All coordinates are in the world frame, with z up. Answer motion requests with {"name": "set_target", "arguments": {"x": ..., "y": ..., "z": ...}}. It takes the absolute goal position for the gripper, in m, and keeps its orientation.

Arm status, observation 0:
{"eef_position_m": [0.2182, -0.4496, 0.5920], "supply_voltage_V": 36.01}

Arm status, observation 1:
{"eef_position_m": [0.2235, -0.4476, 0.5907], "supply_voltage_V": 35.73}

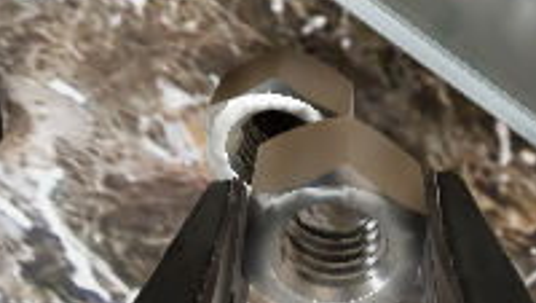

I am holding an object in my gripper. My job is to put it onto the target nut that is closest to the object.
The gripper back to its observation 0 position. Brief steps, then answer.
Now at [0.2235, -0.4476, 0.5907]
Move by [-0.0053, -0.0020, 0.0013]
x: 0.2235 - 0.0053 = 0.2182
y: -0.4476 - 0.0020 = -0.4496
z: 0.5907 + 0.0013 = 0.5920
So: {"name": "set_target", "arguments": {"x": 0.2182, "y": -0.4496, "z": 0.5920}}

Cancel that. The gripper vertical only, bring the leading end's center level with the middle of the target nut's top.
{"name": "set_target", "arguments": {"x": 0.2235, "y": -0.4476, "z": 0.5826}}
